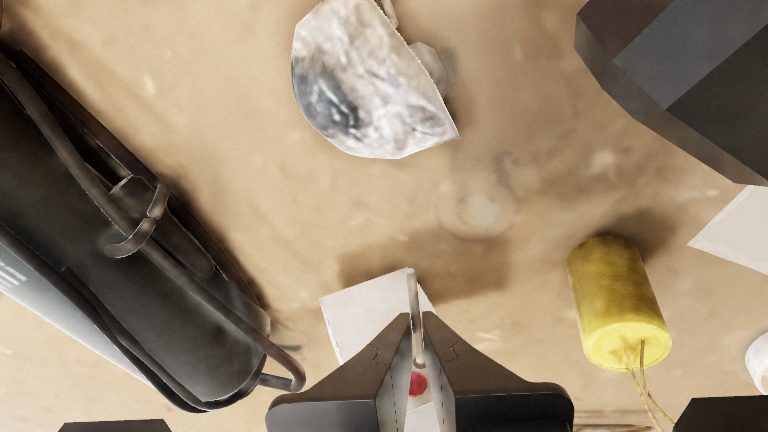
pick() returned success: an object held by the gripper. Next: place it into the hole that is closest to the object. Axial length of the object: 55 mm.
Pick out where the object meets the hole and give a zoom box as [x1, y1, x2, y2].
[360, 310, 470, 420]
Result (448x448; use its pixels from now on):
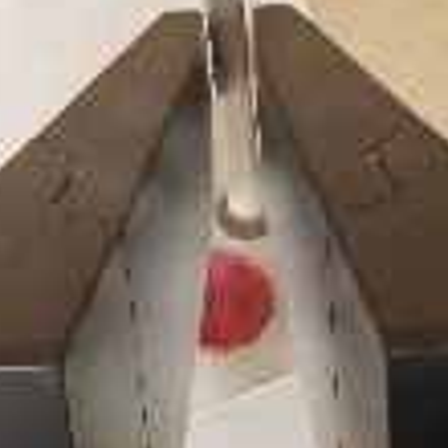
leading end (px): [248, 222]
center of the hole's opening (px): [215, 300]
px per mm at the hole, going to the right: 9.1
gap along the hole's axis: 16 mm
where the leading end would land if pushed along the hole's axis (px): [258, 308]
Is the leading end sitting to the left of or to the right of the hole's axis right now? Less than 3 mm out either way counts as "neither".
right
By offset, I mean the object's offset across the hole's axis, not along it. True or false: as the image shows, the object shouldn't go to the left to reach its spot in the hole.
False
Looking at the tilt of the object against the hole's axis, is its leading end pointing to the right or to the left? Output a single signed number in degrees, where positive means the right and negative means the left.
0
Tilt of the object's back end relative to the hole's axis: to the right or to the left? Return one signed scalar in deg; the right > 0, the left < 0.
0
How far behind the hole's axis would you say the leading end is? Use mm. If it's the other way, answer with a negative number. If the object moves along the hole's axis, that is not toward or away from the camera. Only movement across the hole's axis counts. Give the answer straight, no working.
-2
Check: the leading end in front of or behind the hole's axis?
in front
